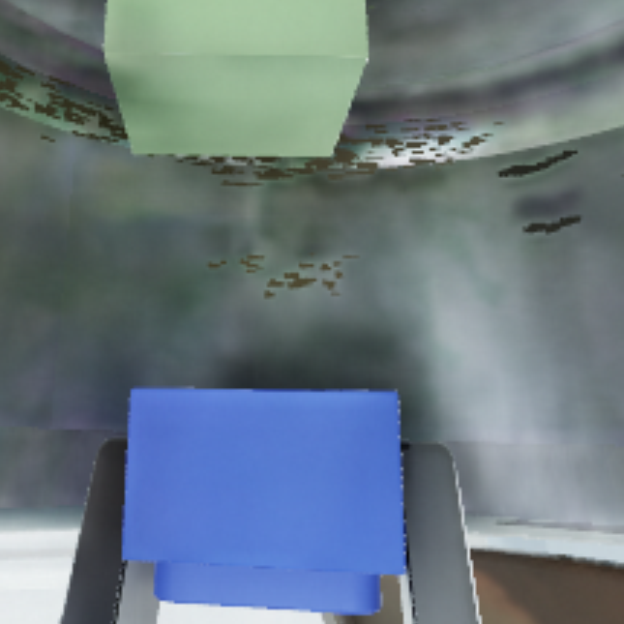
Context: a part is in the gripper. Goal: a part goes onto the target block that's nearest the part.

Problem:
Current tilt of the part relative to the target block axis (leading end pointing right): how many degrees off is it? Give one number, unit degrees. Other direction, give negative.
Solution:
0.8

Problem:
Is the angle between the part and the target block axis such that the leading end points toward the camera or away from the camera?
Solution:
toward

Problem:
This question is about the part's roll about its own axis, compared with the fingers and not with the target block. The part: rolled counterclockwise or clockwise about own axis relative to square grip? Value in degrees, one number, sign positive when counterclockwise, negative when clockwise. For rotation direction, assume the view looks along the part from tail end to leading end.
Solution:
1.8

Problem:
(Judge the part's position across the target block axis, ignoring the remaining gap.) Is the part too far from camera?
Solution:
Yes

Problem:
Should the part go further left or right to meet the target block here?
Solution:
left

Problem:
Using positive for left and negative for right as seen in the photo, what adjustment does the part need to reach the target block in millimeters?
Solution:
+5 mm

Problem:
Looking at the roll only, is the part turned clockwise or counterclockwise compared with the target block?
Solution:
counterclockwise
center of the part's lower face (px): (275, 393)
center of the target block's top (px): (233, 113)
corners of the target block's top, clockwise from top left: (101, 51), (371, 55), (332, 159), (131, 157)
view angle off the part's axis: 88.2°
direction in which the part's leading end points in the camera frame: [0.02, -0.96, 0.28]
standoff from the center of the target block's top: 37 mm
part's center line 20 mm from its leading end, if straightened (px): (277, 554)
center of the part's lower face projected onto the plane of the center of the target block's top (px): (272, 147)
